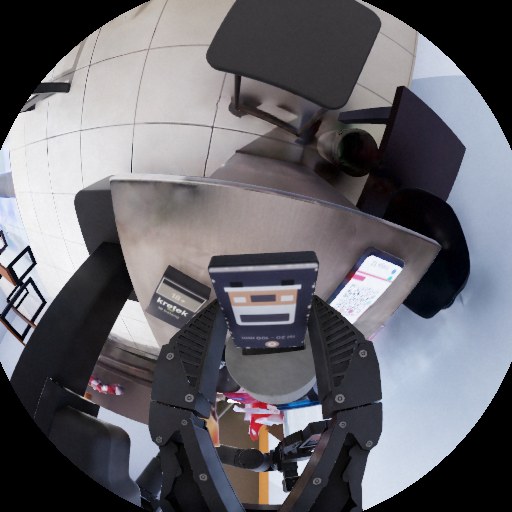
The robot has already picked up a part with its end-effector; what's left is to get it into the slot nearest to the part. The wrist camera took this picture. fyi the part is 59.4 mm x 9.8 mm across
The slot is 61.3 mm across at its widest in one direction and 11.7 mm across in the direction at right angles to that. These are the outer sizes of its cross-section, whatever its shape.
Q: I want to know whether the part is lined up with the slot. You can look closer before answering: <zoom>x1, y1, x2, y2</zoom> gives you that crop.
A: <zoom>200, 240, 350, 390</zoom>
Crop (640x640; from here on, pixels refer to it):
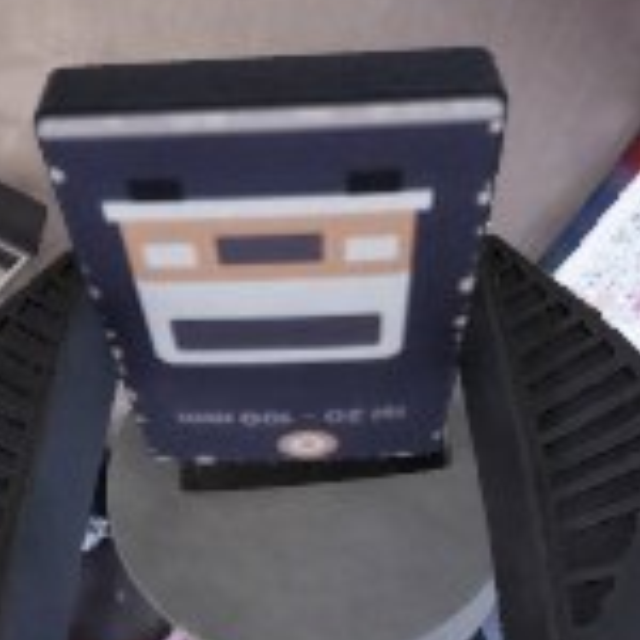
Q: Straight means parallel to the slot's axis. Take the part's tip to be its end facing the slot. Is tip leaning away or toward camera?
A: away
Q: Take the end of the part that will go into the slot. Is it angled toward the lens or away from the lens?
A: Away from the lens
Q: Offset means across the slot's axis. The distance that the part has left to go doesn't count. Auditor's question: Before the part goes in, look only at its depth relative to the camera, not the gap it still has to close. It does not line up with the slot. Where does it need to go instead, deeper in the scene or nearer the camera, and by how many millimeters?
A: Deeper in the scene, 3 mm
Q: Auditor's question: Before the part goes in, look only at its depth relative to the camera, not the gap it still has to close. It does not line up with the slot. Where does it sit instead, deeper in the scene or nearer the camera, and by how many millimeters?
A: Nearer the camera, 3 mm
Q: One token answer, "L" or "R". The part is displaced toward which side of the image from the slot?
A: L
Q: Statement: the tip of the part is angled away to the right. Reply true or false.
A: false
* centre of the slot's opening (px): (313, 461)
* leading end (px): (294, 443)
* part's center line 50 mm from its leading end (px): (284, 303)
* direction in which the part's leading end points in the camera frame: [0.09, 0.80, 0.60]
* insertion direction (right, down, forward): [0.18, 0.79, 0.58]
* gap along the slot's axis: 16 mm
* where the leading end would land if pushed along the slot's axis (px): (304, 474)
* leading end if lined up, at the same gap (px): (305, 429)
